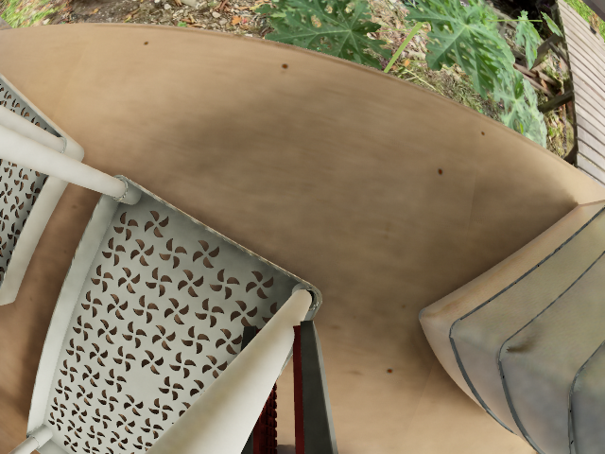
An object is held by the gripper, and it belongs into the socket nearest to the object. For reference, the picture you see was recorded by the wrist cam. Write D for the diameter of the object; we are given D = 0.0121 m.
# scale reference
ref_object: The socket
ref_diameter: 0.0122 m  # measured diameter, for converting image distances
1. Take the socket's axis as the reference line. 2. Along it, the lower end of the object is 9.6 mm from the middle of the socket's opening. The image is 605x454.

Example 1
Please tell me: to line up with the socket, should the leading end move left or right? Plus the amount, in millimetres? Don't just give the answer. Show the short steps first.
Leading end at (301, 299), socket at (306, 299)
Gap along the axis ≈ 9.6 mm
Pushed straight in, it lands at (300, 296)
Its miss has a component of 6.0 px left
Scale that way ≈ 1.57 px/mm
Offset = 6.0 / 1.57 = 3.8 mm
So: 3.8 mm right
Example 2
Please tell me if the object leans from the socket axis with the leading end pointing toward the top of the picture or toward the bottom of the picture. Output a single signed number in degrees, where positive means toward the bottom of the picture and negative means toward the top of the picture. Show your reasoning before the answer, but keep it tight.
Leading end at (301, 299)
50 mm back along its center line: (289, 318)
If it were straight, that would be at (311, 318)
The difference has a component of 0.8 px toward the bottom of the picture
At about 2.16 px/mm, that's 0.8 / 2.16 = 0.4 mm
Its back end leans asin(0.4 / 50) = 0° that way
So: 0
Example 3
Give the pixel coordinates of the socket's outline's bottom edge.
(306, 309)
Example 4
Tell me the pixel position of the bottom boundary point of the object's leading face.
(301, 309)
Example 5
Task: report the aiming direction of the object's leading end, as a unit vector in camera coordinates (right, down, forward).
[0.11, 0.05, 0.99]
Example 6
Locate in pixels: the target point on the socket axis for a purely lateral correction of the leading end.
(308, 302)
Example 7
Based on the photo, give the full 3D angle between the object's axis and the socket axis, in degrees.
12
